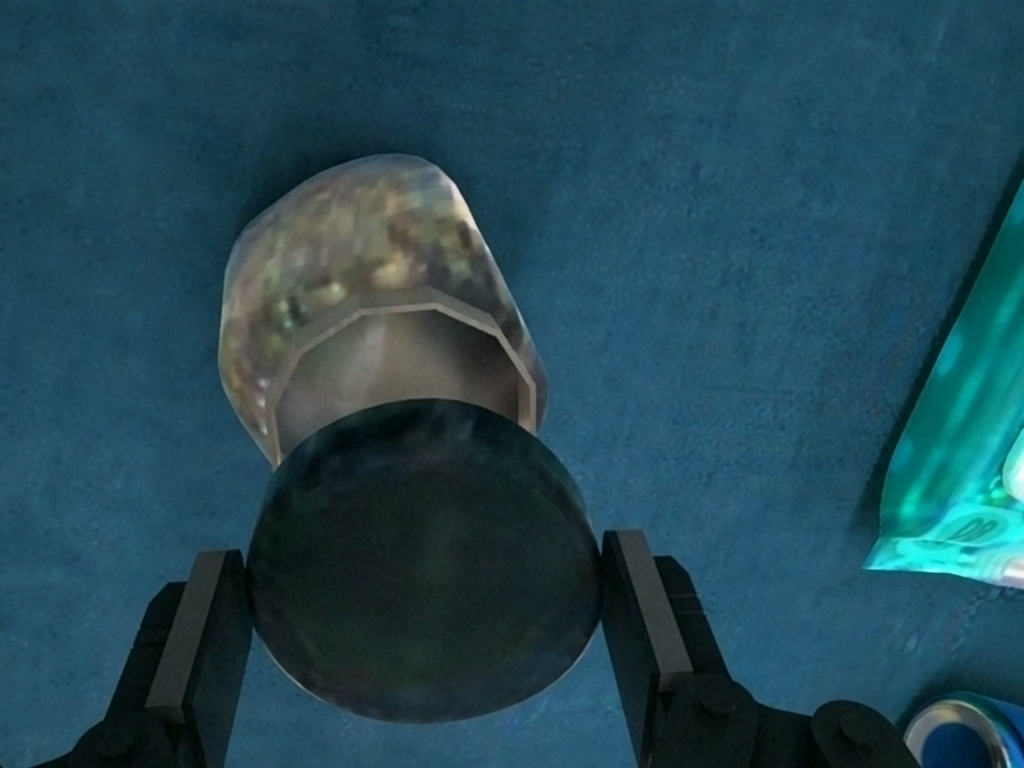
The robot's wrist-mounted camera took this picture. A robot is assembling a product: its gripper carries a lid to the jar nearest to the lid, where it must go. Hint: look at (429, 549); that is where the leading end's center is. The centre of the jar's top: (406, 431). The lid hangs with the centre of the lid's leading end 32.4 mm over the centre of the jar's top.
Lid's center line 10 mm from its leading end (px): (430, 584)
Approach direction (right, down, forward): [-0.23, -0.42, 0.88]
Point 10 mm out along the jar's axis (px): (412, 453)
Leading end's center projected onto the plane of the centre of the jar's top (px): (409, 466)
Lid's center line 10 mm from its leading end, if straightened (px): (437, 580)

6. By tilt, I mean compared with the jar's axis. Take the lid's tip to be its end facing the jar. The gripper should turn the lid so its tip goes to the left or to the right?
So the tip goes to the left.

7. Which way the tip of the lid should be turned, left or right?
It should be turned to the left.

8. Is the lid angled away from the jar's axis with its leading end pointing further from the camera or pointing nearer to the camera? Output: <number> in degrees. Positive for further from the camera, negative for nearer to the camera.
-2

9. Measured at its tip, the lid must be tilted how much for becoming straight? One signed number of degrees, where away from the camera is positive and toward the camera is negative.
+2°

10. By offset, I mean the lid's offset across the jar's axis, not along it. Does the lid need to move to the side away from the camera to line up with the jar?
No

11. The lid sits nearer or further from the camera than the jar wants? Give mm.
Further, 8.8 mm.
